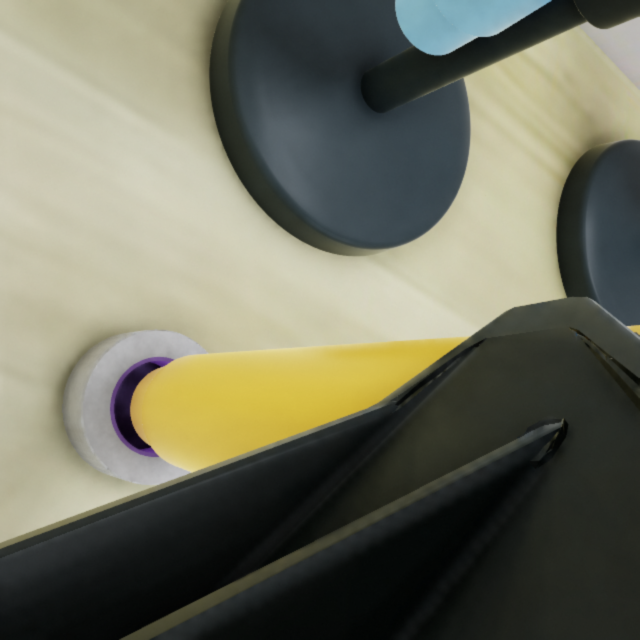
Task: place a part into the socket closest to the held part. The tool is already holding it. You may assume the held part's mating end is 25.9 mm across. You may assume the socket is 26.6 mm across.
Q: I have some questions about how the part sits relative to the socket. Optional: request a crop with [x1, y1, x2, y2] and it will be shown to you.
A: [0, 240, 370, 610]
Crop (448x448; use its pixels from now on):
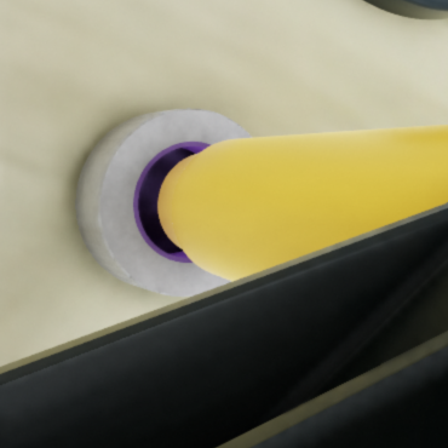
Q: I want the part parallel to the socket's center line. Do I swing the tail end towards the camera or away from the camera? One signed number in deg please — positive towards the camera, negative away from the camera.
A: -3
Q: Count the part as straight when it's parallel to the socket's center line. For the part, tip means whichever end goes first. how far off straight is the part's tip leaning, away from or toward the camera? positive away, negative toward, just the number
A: +3°
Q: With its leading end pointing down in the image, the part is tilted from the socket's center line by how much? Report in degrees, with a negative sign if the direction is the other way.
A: -1
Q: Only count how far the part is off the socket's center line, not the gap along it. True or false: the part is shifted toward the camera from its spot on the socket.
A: False
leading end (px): (206, 203)
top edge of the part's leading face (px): (212, 152)
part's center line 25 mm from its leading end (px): (249, 209)
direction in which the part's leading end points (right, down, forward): [-0.54, 0.05, 0.84]
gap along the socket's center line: 3.5 mm
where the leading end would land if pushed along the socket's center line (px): (200, 202)
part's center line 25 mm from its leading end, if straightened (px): (254, 207)
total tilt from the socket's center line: 3°
